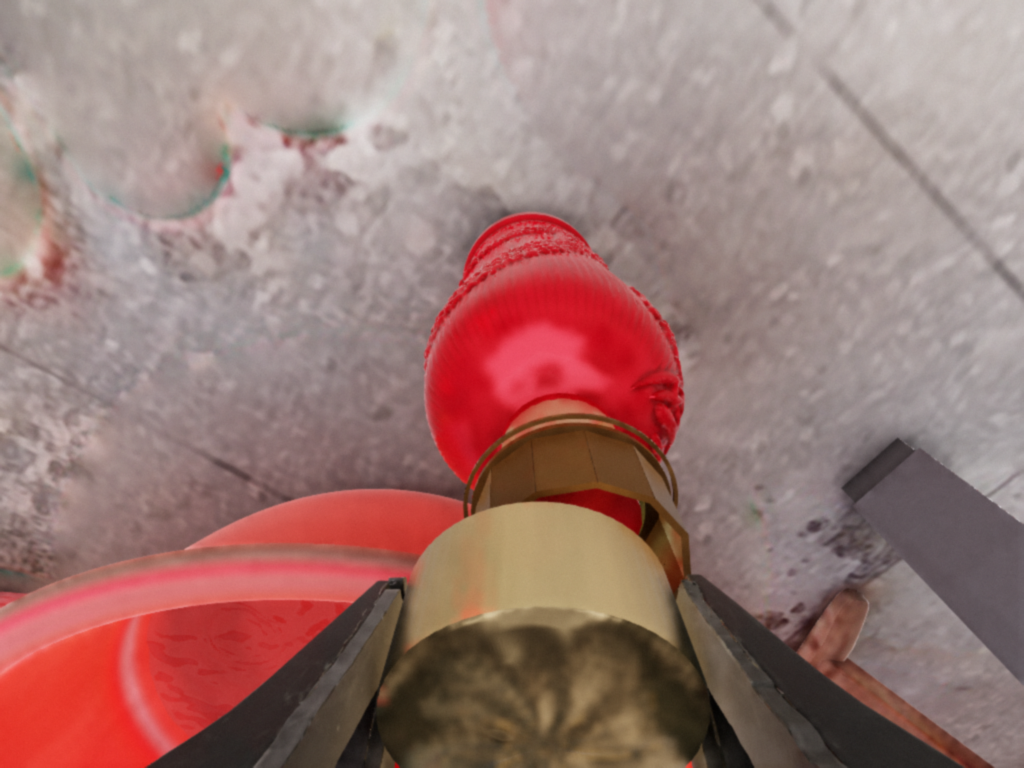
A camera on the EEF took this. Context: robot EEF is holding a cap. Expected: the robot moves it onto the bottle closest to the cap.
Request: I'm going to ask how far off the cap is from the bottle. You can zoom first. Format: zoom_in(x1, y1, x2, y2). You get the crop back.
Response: zoom_in(340, 298, 810, 768)
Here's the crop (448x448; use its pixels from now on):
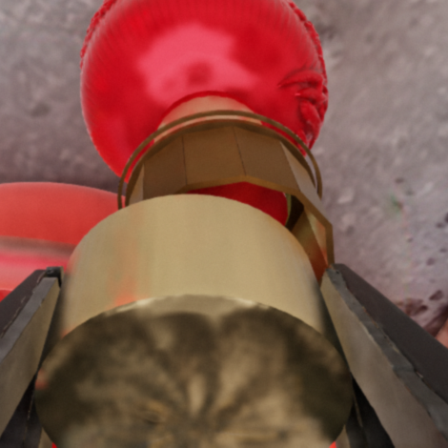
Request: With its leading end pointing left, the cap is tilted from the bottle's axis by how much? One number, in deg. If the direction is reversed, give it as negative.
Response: -1.3
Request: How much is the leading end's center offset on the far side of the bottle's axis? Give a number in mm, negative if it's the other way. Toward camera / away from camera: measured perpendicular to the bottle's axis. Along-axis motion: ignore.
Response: 1
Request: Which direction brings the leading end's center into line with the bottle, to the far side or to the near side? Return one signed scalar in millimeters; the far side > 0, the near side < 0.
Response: -1
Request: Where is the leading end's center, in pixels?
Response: (188, 292)
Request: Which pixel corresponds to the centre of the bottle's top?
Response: (231, 262)
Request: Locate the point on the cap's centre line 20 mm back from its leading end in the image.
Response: (192, 396)
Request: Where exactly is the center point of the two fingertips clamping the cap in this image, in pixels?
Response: (189, 293)
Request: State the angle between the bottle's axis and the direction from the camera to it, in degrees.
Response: 45.1 degrees
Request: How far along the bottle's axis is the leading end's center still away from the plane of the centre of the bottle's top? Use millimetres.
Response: 5 mm
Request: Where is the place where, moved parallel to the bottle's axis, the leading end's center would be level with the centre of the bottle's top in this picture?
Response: (186, 271)
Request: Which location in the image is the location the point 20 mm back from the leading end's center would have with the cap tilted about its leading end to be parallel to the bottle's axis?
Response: (195, 395)
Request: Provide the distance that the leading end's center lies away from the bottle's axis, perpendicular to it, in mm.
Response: 9 mm
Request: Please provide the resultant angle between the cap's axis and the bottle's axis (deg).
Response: 1.3 degrees
